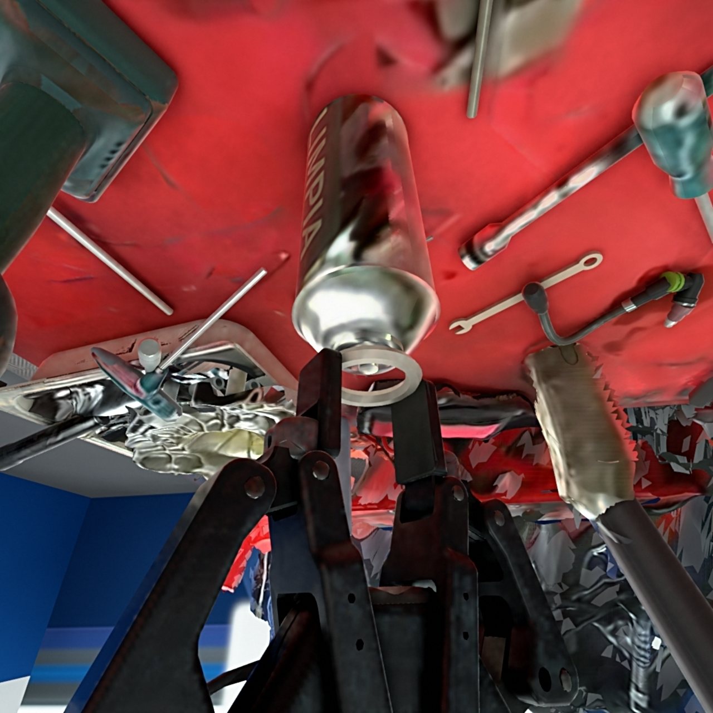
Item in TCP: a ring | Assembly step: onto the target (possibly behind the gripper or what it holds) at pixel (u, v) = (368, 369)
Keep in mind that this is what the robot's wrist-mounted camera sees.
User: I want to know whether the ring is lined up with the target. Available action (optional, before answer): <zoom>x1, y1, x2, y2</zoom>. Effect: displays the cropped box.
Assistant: <zoom>300, 270, 480, 450</zoom>
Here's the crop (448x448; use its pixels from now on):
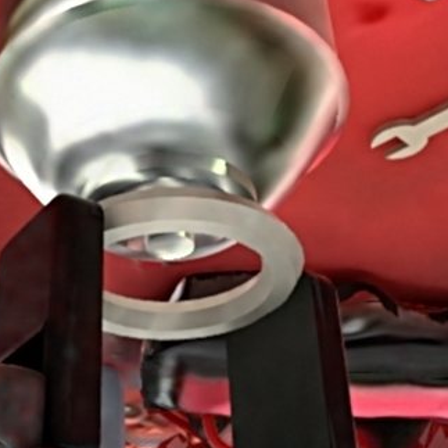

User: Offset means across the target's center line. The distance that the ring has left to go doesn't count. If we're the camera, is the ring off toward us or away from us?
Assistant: toward us
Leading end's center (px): (171, 255)
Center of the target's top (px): (169, 247)
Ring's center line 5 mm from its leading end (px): (172, 283)
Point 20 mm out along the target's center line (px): (175, 359)
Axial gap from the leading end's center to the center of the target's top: 3.8 mm
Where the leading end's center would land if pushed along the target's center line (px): (170, 235)
